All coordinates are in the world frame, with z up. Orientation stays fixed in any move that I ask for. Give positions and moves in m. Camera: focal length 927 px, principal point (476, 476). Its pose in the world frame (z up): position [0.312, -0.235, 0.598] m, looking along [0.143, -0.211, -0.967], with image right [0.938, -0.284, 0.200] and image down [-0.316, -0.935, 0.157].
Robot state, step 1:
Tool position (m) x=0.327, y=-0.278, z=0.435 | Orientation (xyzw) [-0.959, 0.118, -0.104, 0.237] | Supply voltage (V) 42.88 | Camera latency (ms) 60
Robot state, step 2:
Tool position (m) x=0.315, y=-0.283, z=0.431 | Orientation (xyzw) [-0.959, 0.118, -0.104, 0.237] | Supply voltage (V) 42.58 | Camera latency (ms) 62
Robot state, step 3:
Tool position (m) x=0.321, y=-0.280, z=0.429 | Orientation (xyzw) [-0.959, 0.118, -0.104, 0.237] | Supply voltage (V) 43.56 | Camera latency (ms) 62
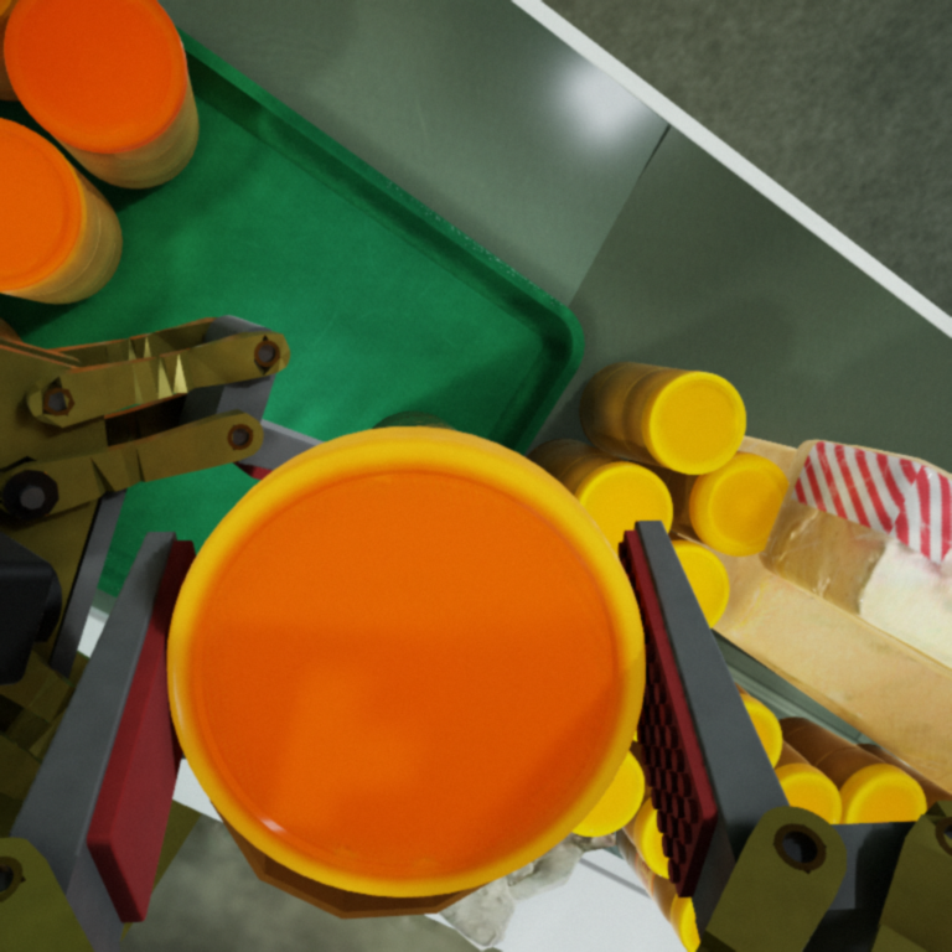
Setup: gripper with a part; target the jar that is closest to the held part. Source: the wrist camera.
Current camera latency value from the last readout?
62 ms

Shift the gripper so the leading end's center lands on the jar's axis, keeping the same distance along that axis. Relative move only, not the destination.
x=-0.008, y=-0.021, z=0.000
